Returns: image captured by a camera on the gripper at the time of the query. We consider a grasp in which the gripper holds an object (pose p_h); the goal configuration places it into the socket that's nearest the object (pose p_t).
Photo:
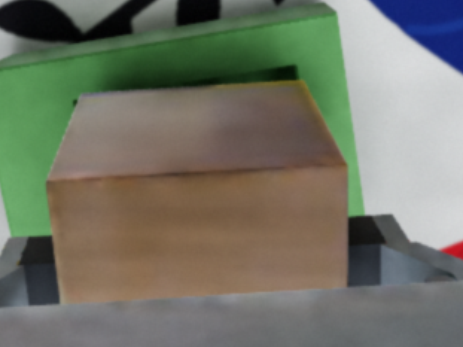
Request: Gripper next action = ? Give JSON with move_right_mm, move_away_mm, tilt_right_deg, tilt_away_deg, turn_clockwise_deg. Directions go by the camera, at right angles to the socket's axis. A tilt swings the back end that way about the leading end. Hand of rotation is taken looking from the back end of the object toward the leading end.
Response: {"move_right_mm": 1.1, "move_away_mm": 2.6, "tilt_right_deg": -6, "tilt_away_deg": -6, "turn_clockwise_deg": -7}
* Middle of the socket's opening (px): (201, 191)
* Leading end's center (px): (198, 188)
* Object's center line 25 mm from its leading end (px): (200, 231)
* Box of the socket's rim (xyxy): [72, 64, 329, 307]
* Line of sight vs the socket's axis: 18.0°
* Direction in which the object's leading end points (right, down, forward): [0.01, -0.31, 0.95]
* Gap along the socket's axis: 6.5 mm
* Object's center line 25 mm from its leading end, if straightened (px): (191, 220)
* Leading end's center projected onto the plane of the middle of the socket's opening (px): (199, 181)
